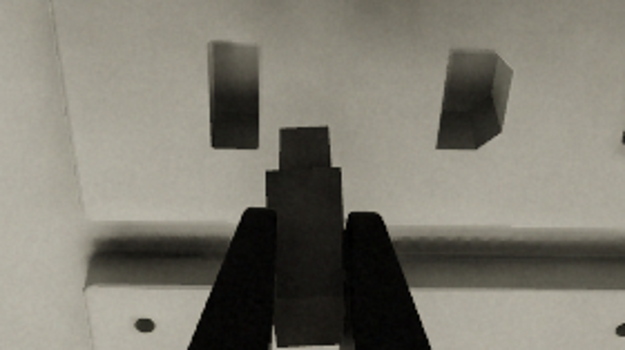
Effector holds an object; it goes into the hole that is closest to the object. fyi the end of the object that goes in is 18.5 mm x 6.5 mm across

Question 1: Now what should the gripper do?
Swing the object's back end 6° closer to the camera, pivoting on its leading end. Twist it 6° clockwise, as seen from its back end. Shift the object 11 mm left. Then slide it straight in.
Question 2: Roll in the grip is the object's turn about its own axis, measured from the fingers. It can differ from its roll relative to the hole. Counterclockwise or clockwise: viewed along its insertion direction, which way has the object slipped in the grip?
It has slipped counterclockwise in the grip.
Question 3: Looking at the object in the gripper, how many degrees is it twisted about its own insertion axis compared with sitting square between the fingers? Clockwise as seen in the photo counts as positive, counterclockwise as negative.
-7°
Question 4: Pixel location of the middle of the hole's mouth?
[234, 97]
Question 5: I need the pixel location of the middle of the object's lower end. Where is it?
[309, 177]
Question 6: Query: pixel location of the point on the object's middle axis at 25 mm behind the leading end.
[309, 317]
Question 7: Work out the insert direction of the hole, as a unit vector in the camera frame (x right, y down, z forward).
[-0.05, -0.68, 0.74]
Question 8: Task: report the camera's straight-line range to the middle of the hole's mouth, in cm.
16.3 cm
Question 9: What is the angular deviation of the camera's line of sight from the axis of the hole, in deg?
34°
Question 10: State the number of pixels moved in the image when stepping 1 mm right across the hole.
6.6
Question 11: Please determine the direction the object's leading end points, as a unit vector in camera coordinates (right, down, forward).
[-0.03, -0.74, 0.67]
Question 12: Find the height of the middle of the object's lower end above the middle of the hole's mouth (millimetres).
20 mm
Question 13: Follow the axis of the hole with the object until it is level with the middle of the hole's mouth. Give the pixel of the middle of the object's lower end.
[307, 97]
